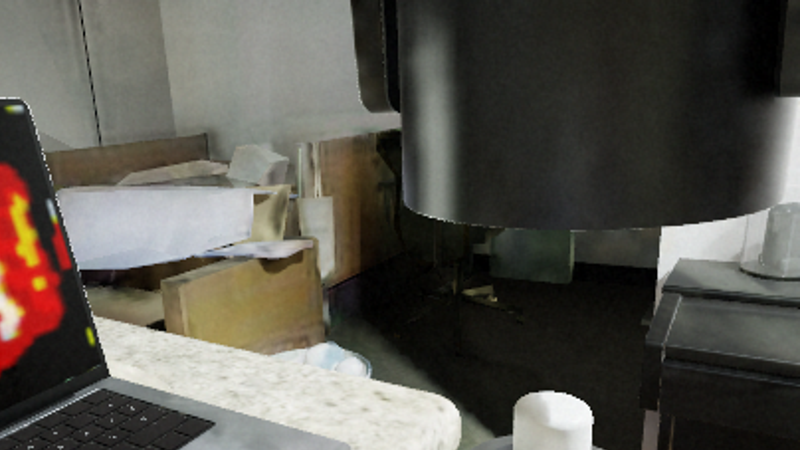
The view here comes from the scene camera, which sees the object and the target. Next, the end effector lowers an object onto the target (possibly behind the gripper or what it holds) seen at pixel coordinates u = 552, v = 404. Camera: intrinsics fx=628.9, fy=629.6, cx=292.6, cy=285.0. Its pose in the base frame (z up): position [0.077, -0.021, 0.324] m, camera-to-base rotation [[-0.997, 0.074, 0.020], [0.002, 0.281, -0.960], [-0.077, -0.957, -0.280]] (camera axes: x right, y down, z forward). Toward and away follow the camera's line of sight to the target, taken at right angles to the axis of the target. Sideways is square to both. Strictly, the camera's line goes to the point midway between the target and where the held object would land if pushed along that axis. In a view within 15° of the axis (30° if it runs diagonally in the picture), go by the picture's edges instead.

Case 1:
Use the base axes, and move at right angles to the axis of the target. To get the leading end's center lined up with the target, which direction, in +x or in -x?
+x
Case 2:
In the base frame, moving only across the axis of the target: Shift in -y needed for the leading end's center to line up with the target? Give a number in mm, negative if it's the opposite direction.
-2.4
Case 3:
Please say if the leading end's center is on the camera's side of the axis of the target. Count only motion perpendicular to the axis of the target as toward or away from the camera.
no
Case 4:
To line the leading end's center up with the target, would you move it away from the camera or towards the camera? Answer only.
towards
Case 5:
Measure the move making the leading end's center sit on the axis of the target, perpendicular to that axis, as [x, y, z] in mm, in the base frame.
[2.9, 2.4, 0.0]
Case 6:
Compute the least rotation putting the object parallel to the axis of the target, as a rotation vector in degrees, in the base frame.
[1, -1, 0]
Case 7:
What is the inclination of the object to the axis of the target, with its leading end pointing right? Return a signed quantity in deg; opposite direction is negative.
0
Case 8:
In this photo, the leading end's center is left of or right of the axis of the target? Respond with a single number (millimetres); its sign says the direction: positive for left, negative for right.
-1.7
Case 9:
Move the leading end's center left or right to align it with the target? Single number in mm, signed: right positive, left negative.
-1.7
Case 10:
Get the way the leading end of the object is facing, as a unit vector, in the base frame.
[-0.02, -0.02, -1.00]
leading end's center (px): (573, 192)
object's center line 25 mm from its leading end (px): (580, 16)
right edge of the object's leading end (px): (779, 188)
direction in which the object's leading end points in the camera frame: [0.09, 0.95, 0.30]
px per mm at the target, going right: 6.6
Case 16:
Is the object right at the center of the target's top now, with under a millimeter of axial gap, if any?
no
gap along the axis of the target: 34.4 mm
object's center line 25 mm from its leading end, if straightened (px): (582, 16)
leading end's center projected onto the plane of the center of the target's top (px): (563, 397)
